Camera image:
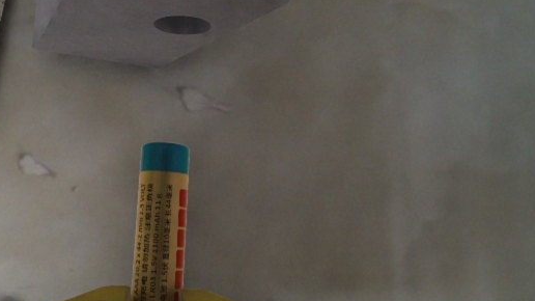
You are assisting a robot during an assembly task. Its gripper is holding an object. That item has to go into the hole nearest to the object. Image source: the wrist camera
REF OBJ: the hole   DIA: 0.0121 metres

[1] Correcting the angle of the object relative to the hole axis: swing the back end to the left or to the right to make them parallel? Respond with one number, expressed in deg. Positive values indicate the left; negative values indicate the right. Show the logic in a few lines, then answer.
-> Leading end at x=165, y=144
30 mm back along its center line: x=156, y=293
If it were straight, that would be at x=155, y=290
The difference has a component of 1.7 px to the right
At about 4.99 px/mm, that's 1.7 / 4.99 = 0.3 mm
Its back end leans asin(0.3 / 30) = 1° that way, so its leading end points to the left
Final answer: 1
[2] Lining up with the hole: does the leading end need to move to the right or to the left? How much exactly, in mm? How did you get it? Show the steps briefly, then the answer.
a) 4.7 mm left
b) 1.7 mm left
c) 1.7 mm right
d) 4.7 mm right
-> Leading end at x=165, y=144, hole at x=182, y=25
Gap along the axis ≈ 25.0 mm
Pushed straight in, it lands at x=173, y=28
Its miss has a component of 8.1 px to the left
Scale that way ≈ 4.72 px/mm
Offset = 8.1 / 4.72 = 1.7 mm
Final answer: c
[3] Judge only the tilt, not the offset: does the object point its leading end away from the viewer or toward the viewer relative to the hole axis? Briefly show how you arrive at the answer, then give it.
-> If it were straight, the object would be seen about 86° from end-on
It's seen about 80° from end-on
Its back end leans 86 - 80 = 6° toward the viewer, so its leading end points away from the viewer
Final answer: away
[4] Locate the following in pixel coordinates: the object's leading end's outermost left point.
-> x=141, y=142
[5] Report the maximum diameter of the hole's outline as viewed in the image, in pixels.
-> 58
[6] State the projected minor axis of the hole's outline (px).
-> 19
